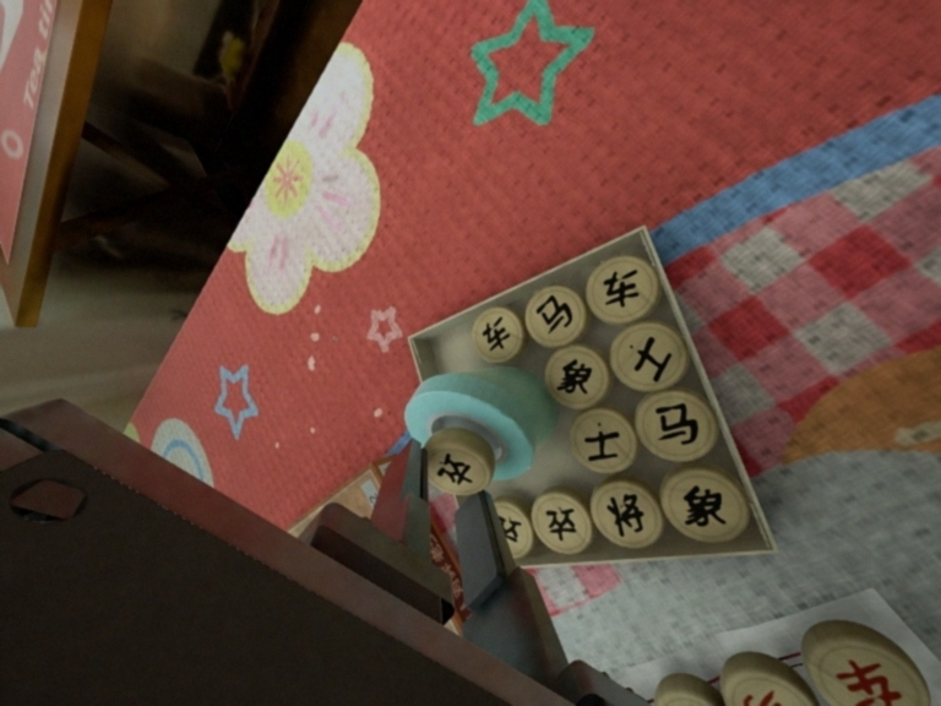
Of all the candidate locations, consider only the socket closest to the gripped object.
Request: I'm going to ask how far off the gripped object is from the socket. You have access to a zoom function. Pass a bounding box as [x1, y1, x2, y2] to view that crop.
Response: [400, 350, 540, 490]
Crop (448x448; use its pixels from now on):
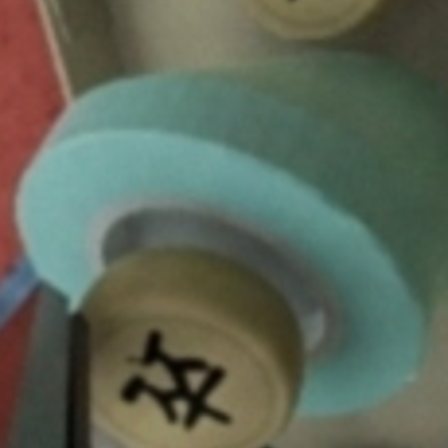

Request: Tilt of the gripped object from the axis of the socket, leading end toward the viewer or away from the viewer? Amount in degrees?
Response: away, 14°

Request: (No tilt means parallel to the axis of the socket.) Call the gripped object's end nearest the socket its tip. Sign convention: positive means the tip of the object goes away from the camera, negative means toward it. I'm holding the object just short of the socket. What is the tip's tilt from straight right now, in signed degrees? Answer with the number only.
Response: 14
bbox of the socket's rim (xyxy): [102, 208, 324, 362]
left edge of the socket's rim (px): (102, 239)
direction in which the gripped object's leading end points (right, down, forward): [0.17, -0.50, 0.85]
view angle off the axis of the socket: 59°
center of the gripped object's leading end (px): (195, 321)
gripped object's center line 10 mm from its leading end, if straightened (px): (165, 391)
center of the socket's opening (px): (210, 289)
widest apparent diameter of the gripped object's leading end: 216 px
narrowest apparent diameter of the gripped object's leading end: 155 px
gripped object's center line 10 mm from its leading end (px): (179, 383)
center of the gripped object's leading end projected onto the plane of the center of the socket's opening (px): (210, 287)

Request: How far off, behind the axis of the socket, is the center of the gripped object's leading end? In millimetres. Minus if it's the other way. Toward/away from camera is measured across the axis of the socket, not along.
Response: -0.3
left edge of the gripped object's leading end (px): (94, 284)

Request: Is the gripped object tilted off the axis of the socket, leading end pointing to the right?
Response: no

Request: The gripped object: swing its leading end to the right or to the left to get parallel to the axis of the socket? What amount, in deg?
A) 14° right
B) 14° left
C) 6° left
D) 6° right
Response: D
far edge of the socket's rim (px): (186, 343)
